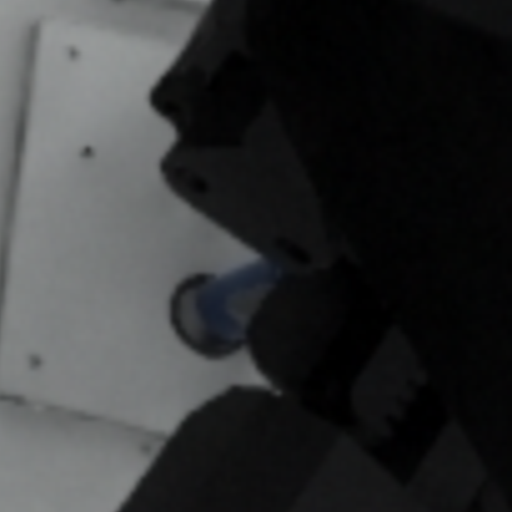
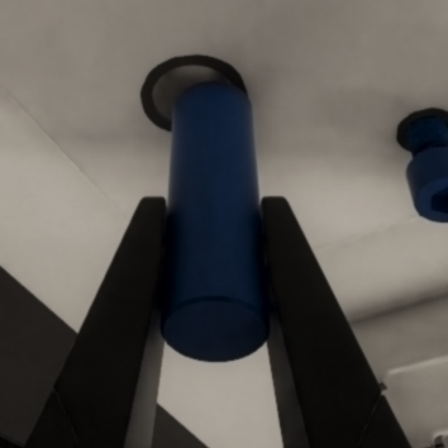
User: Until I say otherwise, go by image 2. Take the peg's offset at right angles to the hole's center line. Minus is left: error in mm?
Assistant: 4 mm

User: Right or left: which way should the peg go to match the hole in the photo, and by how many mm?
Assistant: Left, 4 mm

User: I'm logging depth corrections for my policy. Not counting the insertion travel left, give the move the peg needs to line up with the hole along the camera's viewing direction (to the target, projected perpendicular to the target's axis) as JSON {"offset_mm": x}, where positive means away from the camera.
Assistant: {"offset_mm": -1}

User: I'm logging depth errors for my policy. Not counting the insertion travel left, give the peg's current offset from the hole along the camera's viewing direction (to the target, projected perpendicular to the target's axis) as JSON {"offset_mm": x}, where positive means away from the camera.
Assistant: {"offset_mm": 1}
